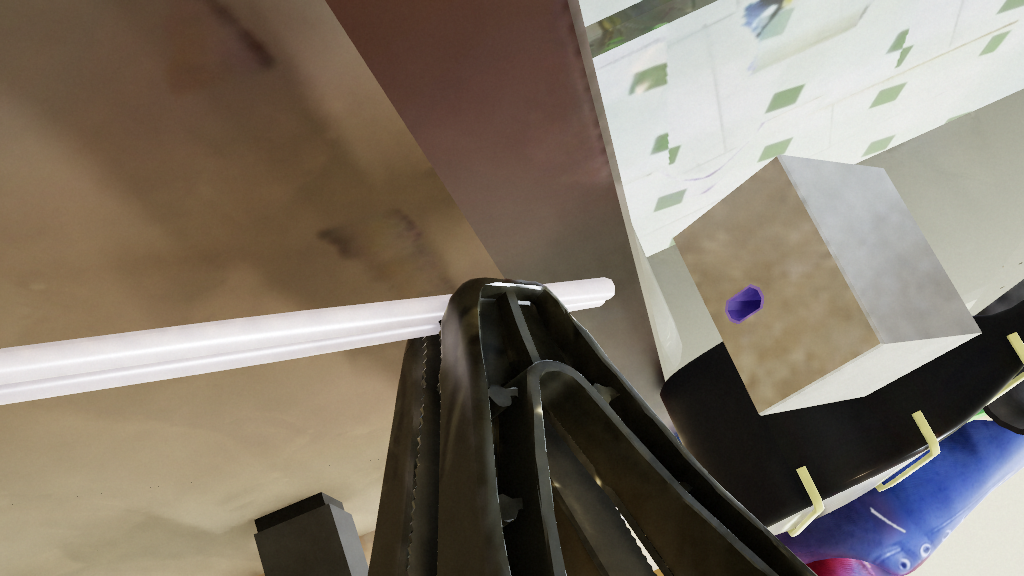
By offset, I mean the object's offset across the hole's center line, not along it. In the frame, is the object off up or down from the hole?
up

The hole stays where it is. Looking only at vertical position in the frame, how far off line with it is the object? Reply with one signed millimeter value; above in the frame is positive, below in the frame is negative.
+2.8 mm

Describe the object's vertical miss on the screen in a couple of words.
Too far up

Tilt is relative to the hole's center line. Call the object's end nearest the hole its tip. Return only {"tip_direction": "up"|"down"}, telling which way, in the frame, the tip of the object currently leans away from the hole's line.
{"tip_direction": "up"}

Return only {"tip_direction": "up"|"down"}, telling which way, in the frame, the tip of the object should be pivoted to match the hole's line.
{"tip_direction": "down"}

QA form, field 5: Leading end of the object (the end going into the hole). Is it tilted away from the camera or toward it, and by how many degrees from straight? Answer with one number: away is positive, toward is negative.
2°

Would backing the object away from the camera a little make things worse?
No
